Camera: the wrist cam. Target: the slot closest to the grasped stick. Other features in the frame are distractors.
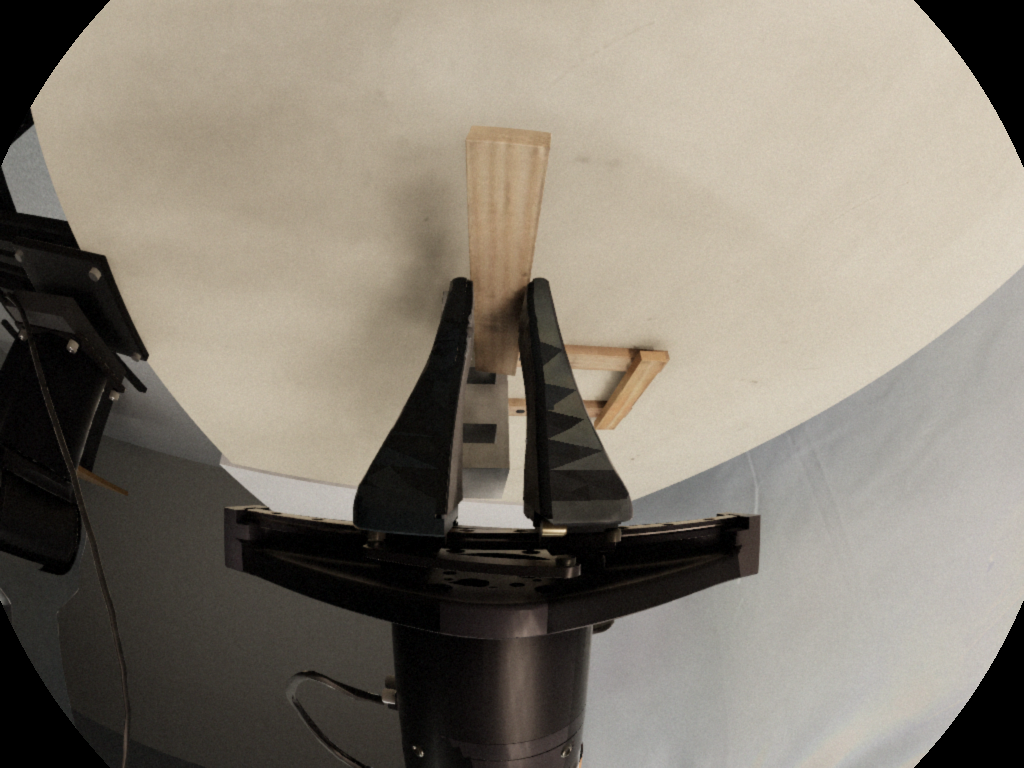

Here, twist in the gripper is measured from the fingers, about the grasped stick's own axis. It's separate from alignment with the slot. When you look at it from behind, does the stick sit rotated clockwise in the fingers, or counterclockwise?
clockwise
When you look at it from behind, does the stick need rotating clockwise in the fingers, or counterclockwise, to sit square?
counterclockwise
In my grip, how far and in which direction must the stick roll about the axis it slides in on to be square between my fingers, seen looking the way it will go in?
6° counterclockwise
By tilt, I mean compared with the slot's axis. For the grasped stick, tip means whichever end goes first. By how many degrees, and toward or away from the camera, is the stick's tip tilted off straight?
6 degrees, away from the camera.
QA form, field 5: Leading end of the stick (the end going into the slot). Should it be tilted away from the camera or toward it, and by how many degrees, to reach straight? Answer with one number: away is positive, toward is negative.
-6°
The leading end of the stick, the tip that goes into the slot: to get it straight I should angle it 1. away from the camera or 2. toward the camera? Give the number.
2
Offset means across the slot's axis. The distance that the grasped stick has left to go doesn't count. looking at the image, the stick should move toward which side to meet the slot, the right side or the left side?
the left side
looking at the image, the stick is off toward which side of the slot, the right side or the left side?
the right side
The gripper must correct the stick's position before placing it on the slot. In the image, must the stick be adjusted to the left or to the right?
To the left
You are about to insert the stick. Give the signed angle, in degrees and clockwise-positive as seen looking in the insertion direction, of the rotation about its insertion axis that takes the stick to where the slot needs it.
-8°
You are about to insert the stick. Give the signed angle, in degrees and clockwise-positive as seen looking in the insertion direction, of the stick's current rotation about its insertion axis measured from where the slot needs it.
+8°
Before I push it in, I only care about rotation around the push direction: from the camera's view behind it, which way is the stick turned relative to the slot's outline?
Clockwise
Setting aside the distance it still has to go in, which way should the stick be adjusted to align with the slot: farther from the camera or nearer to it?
Nearer
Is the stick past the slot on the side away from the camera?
Yes
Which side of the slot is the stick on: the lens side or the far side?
the far side
